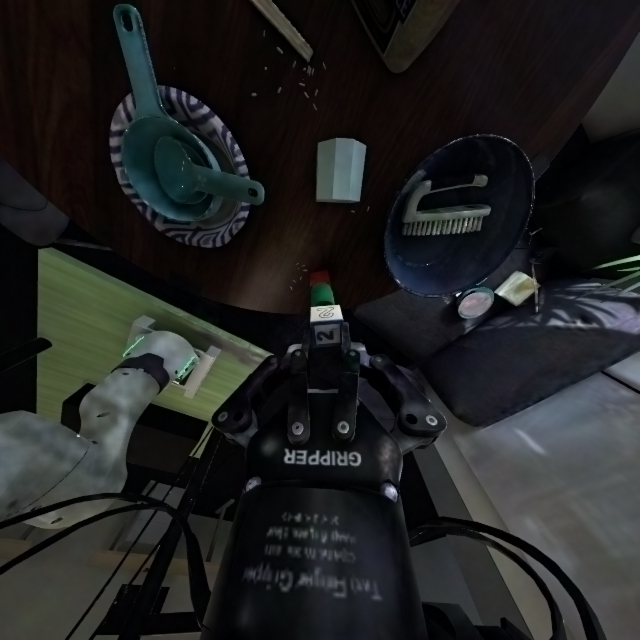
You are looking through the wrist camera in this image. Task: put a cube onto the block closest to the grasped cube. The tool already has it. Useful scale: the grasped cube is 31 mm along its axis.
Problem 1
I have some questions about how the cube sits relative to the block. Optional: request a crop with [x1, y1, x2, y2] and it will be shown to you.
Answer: [270, 270, 370, 370]
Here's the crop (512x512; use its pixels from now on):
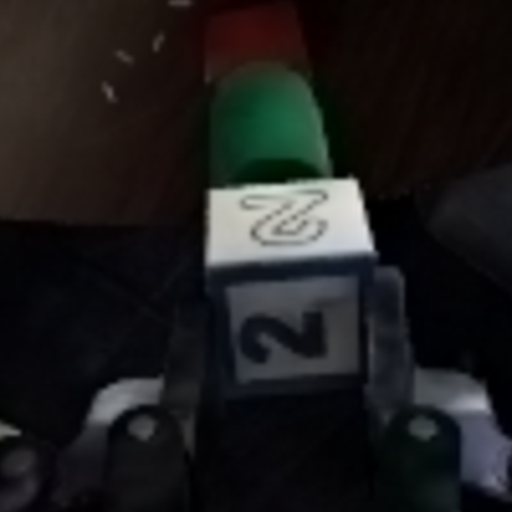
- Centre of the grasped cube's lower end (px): (287, 246)
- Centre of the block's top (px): (275, 214)
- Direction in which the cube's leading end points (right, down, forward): [-0.02, -0.51, 0.86]
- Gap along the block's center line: 12 mm
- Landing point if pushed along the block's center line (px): (283, 219)
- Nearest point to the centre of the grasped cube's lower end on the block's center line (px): (278, 240)
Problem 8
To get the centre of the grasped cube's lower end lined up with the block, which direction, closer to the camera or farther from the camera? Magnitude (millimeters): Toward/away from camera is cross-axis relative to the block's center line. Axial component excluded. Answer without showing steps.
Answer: 2 mm closer
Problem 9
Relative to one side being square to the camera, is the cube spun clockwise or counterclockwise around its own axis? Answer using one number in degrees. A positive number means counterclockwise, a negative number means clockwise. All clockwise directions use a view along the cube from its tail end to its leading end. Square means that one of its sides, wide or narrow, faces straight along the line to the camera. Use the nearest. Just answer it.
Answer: -1
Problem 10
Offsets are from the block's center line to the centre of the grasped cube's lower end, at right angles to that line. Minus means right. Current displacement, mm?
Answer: -2 mm
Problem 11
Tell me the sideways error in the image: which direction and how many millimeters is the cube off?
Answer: Right, 2 mm
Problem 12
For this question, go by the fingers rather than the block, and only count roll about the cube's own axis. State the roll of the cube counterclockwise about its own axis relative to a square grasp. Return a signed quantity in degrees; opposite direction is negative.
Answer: 1
